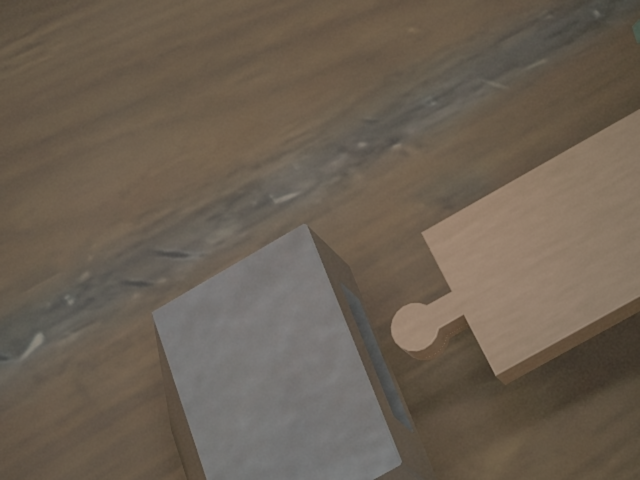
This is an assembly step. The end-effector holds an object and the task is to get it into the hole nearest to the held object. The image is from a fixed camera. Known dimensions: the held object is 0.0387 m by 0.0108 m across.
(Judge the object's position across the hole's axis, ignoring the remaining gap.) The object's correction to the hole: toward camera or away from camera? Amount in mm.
Away from camera, 3.6 mm.

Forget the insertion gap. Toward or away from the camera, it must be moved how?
Away from the camera

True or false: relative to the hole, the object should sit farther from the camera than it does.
True

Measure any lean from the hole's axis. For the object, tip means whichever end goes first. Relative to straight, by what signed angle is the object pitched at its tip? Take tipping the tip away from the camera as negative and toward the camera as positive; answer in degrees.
+3°
